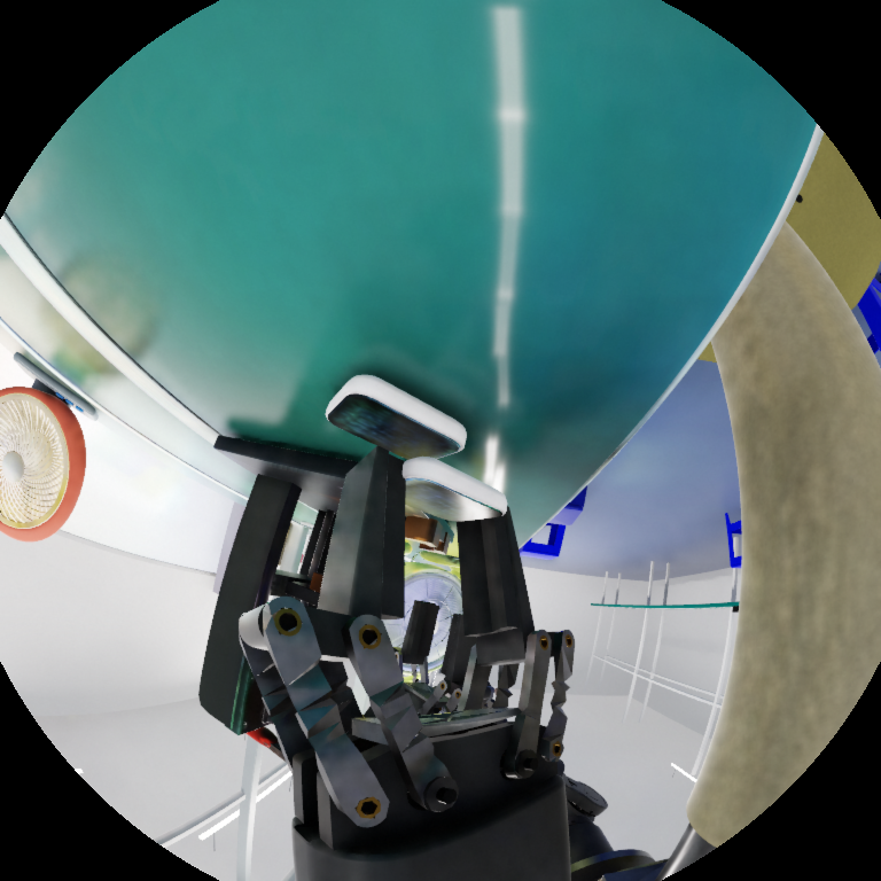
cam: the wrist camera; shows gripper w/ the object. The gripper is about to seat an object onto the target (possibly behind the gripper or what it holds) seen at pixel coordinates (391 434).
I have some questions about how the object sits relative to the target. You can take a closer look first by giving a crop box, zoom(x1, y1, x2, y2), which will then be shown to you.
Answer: zoom(240, 300, 590, 650)
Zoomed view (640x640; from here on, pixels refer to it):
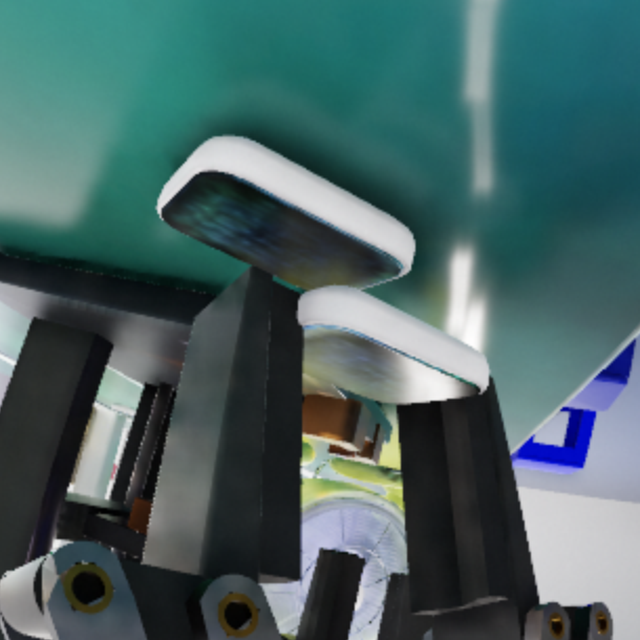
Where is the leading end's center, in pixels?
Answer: (372, 326)
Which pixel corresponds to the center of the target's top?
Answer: (277, 244)
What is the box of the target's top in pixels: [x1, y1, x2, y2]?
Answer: [157, 169, 408, 297]
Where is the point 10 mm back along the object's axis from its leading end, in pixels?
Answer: (364, 369)
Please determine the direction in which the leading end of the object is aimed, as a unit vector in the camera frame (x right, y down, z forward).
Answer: [0.17, -0.88, 0.45]
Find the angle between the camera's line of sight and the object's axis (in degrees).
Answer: 70
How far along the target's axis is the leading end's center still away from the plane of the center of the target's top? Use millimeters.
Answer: 6.2 mm
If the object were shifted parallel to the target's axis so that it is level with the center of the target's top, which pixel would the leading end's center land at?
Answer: (379, 300)
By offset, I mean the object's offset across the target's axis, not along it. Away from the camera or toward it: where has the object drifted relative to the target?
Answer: Away from it
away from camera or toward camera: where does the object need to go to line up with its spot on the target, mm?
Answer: toward camera, 15.8 mm
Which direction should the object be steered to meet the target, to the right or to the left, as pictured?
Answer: It should be steered to the left.
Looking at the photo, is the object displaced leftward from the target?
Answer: No
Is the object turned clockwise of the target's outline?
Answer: Yes.
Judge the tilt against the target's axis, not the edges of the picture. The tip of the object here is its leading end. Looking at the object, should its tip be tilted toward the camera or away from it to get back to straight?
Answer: toward
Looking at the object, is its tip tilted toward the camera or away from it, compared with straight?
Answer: away
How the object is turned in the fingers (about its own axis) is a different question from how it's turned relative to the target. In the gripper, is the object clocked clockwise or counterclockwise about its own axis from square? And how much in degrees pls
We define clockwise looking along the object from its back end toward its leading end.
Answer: 0 deg
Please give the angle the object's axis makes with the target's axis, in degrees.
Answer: 4
